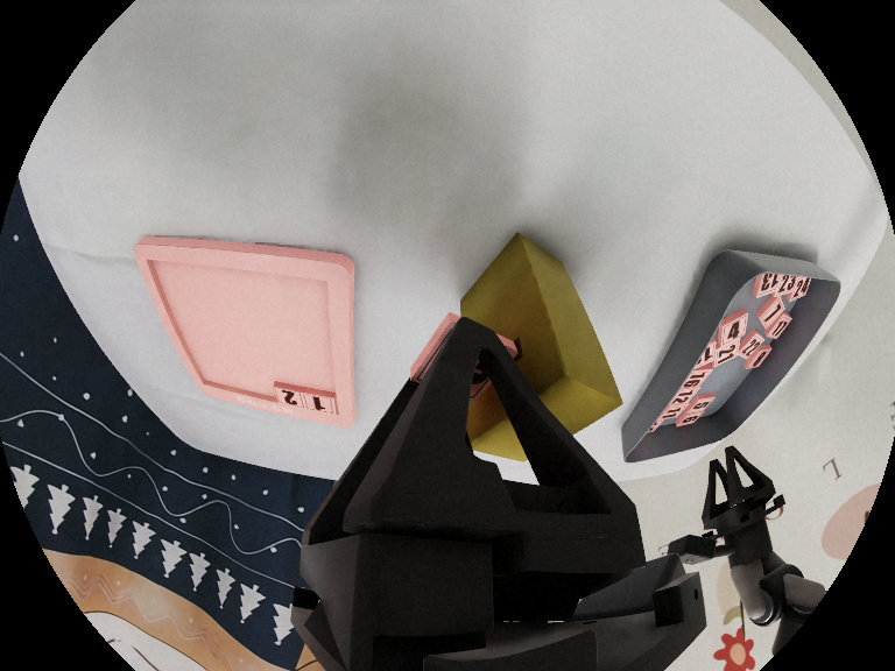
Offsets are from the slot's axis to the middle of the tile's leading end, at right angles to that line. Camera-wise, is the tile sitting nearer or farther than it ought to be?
nearer

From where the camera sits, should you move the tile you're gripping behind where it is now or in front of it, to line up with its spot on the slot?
Behind

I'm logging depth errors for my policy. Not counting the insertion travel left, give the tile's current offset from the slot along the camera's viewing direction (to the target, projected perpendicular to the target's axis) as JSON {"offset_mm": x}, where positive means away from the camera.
{"offset_mm": -5.8}

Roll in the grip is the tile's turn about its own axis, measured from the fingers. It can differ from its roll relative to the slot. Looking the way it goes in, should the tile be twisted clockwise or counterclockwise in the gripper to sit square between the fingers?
It should be twisted clockwise in the gripper.

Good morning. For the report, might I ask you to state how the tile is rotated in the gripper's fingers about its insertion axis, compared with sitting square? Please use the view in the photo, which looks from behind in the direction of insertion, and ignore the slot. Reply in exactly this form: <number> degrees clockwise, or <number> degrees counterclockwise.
11 degrees counterclockwise

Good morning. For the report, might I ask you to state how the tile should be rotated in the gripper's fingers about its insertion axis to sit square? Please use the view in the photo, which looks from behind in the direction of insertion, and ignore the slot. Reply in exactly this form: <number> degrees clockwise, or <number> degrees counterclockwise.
11 degrees clockwise

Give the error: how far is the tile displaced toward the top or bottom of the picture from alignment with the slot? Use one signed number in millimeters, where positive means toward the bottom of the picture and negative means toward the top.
+1.5 mm

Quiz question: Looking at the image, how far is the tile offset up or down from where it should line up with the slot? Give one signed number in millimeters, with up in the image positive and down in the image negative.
-1.5 mm

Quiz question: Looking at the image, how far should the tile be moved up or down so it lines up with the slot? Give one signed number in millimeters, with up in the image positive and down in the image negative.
+1.5 mm

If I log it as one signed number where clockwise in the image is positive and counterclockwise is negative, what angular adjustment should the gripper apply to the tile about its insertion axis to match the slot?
11°
